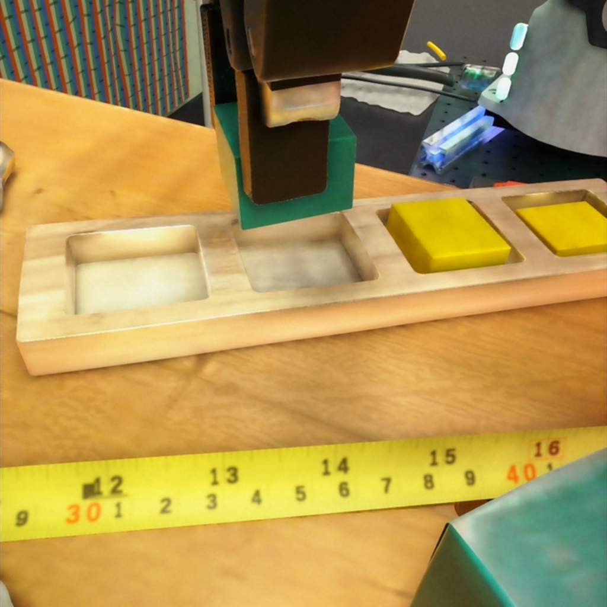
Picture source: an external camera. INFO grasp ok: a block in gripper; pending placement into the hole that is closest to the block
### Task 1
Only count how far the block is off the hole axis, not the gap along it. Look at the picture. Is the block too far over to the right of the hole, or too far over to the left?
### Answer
left
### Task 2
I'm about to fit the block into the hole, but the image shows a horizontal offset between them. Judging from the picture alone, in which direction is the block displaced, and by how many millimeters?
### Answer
Left, 7 mm.
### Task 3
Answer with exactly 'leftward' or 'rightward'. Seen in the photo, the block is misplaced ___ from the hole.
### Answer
leftward
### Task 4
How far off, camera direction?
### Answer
10 mm too far from the camera.
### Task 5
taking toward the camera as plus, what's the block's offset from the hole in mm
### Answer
-10 mm
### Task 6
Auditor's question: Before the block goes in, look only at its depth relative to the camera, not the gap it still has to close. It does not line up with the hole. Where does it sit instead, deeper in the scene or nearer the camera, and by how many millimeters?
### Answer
Deeper in the scene, 10 mm
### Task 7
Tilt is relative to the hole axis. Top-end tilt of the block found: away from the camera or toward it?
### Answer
The top end is tilted 4.0° toward the camera.
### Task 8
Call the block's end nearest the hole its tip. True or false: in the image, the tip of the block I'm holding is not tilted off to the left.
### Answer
True
